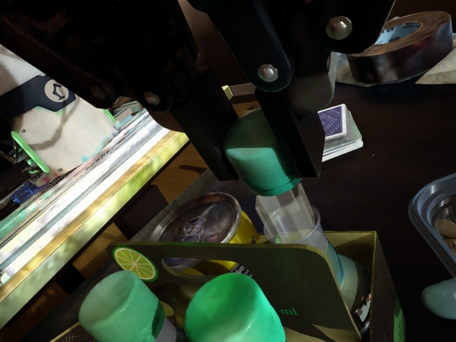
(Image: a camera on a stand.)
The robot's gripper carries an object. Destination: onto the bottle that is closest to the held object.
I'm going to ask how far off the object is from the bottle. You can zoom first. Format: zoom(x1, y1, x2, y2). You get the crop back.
zoom(210, 120, 350, 260)
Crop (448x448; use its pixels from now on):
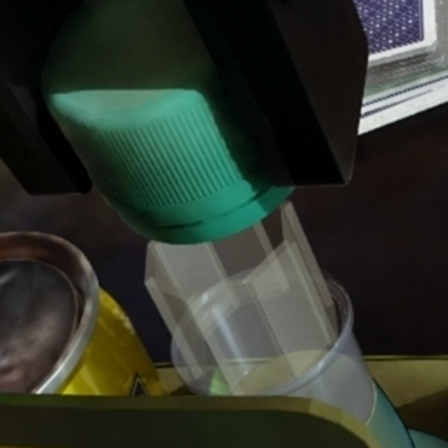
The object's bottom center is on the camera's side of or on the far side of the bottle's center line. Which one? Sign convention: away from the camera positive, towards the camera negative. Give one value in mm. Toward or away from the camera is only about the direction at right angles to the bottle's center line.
-0.9
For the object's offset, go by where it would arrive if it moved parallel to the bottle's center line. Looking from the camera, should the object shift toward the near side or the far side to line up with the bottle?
Far side
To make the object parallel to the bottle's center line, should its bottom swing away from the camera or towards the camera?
towards
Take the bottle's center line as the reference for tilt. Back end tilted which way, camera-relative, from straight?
Toward the camera.
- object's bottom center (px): [209, 160]
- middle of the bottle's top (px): [217, 242]
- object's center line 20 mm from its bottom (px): [144, 41]
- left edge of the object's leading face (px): [115, 207]
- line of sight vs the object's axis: 47 degrees
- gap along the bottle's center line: 11.8 mm
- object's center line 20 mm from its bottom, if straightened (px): [144, 18]
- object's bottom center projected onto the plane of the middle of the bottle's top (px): [243, 235]
